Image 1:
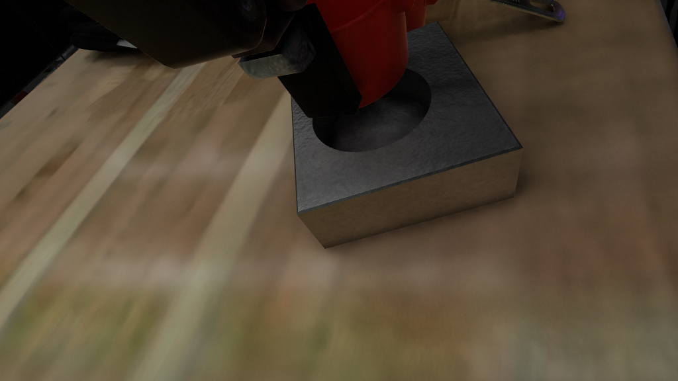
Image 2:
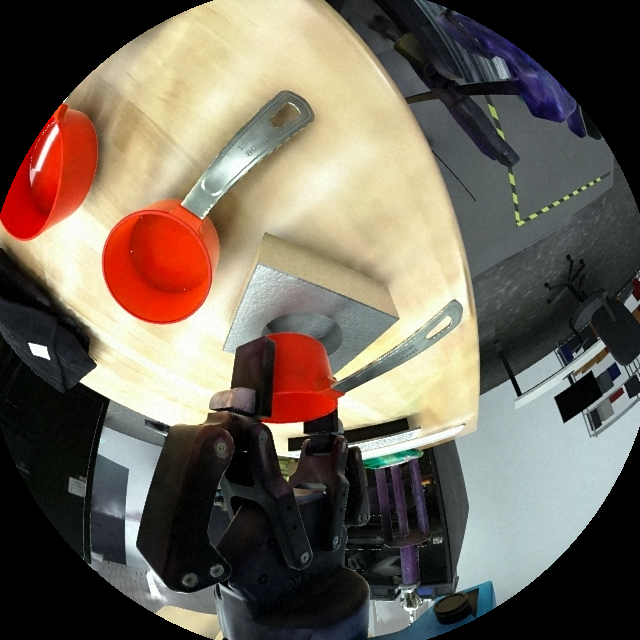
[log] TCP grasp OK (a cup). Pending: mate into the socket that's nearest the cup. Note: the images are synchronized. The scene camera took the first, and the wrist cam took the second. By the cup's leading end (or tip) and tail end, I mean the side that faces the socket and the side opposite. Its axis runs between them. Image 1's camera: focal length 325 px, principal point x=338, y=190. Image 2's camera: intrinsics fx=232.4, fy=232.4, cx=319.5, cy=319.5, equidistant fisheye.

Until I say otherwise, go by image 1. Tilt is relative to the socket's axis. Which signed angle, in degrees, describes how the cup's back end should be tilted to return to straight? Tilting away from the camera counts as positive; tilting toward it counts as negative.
+5°

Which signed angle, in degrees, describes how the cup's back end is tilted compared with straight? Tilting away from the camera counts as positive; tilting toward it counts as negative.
-5°

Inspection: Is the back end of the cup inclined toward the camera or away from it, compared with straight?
The back end is inclined 5° toward the camera.

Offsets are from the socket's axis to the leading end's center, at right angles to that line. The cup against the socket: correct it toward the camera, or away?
toward the camera

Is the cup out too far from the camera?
Yes

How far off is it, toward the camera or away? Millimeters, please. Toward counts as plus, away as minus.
-11 mm

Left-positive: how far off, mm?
3 mm
